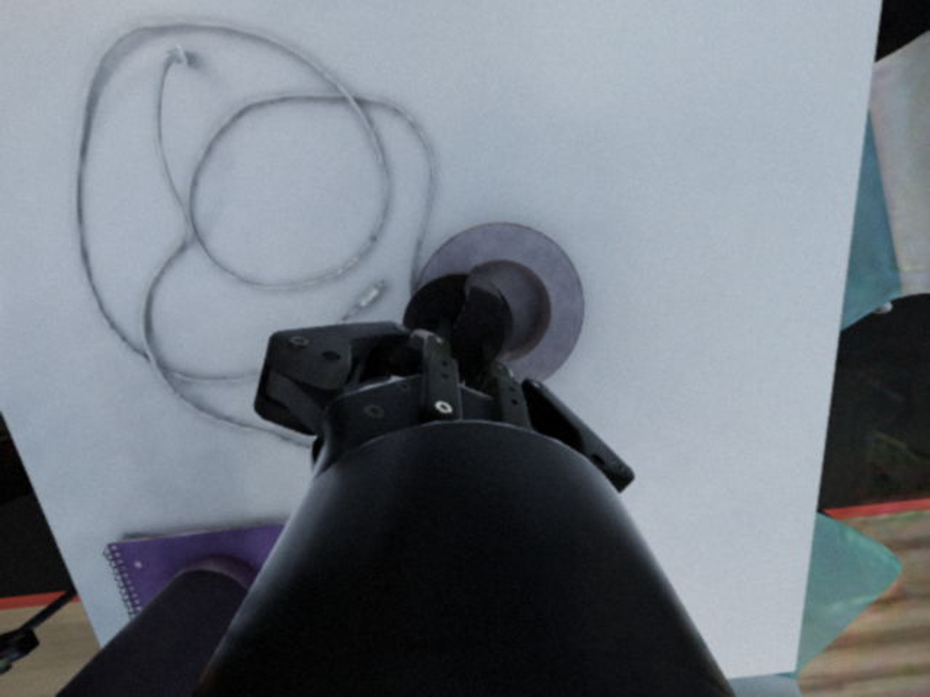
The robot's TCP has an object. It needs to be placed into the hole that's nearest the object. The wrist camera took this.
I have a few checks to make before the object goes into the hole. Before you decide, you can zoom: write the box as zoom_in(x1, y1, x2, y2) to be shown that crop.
zoom_in(340, 110, 620, 390)
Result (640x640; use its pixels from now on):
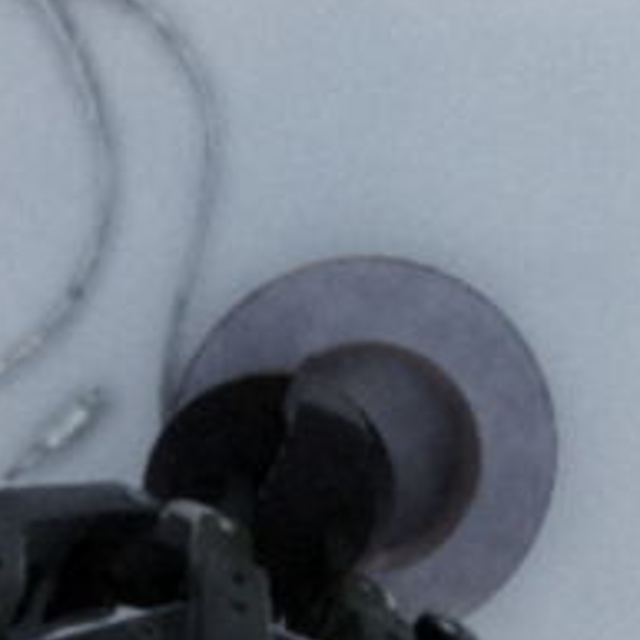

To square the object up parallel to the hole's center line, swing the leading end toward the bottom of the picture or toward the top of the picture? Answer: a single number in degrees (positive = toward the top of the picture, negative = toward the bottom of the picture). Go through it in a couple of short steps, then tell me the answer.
Leading end at (269, 489)
50 mm back along its center line: (270, 550)
If it were straight, that would be at (268, 511)
The difference has a component of 39.1 px toward the bottom of the picture
At about 3.95 px/mm, that's 39.1 / 3.95 = 9.9 mm
Its tail end leans asin(9.9 / 50) = 11° that way, so its leading end points toward the top of the picture
Final answer: -11

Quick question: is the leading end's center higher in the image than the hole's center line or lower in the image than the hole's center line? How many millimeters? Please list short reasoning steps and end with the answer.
Leading end at (269, 489), hole at (362, 463)
Gap along the axis ≈ 7.5 mm
Pushed straight in, it lands at (269, 486)
Its miss has a component of 23.1 px toward the bottom of the picture
Scale that way ≈ 3.05 px/mm
Offset = 23.1 / 3.05 = 7.6 mm
Final answer: Lower, 7.6 mm
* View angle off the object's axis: 18 degrees
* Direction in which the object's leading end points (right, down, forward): [-0.03, -0.38, 0.92]
